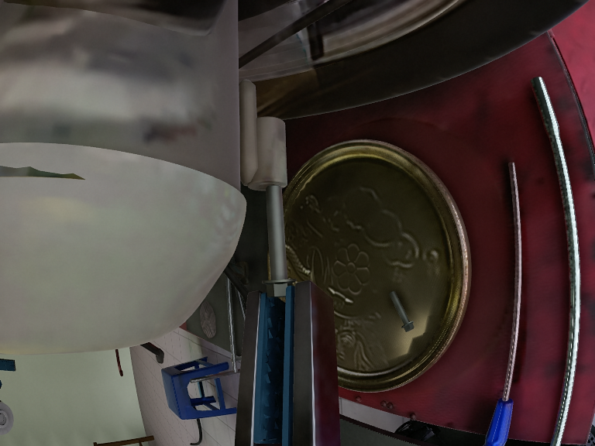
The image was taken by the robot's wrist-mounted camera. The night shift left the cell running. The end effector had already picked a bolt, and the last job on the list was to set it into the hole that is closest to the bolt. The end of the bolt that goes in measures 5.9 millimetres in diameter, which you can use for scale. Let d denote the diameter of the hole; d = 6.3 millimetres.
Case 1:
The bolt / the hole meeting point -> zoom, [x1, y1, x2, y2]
[200, 140, 330, 270]
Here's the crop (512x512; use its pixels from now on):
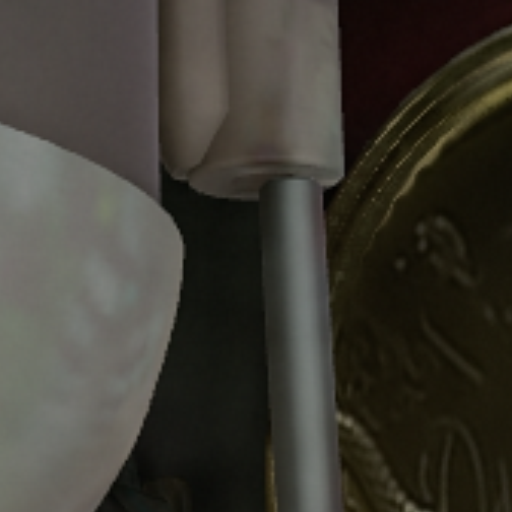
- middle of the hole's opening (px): (265, 182)
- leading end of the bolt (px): (290, 183)
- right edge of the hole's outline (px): (299, 181)
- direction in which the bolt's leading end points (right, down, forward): [-0.07, -0.98, 0.21]
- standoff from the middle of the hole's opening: 0.001 m
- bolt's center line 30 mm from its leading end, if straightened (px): (306, 506)
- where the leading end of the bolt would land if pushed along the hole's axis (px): (289, 174)
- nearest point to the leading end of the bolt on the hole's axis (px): (266, 191)
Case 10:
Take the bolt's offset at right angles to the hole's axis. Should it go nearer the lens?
No
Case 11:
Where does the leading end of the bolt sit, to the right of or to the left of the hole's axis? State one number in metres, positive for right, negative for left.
0.002
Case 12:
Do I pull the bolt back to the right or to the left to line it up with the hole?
left
